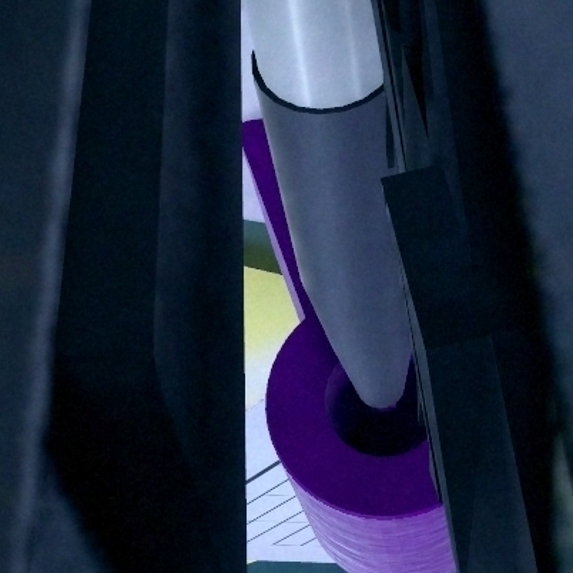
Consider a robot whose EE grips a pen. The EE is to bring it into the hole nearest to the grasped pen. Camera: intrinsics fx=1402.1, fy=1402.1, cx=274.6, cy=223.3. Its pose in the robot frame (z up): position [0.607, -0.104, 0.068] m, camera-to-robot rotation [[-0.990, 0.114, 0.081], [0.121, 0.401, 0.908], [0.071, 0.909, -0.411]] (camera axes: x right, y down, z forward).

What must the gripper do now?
Swing the pen's back end 11° closer to the camera, pivoting on its leading end. Then guide it straight in.

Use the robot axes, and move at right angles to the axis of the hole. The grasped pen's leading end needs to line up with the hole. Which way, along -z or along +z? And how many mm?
+z, 0.2 mm

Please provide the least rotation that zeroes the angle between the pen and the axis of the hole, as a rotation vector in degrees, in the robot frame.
[-11, 0, 0]

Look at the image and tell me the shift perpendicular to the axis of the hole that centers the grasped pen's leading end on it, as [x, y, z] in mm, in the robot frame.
[-0.1, 0.0, 0.2]

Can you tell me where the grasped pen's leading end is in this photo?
[381, 388]

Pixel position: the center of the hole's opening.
[383, 398]

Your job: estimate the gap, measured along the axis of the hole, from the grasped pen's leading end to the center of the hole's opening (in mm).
2.7 mm

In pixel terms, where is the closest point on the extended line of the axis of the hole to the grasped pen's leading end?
[382, 390]

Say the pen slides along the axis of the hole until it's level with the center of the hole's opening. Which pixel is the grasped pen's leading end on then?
[382, 396]
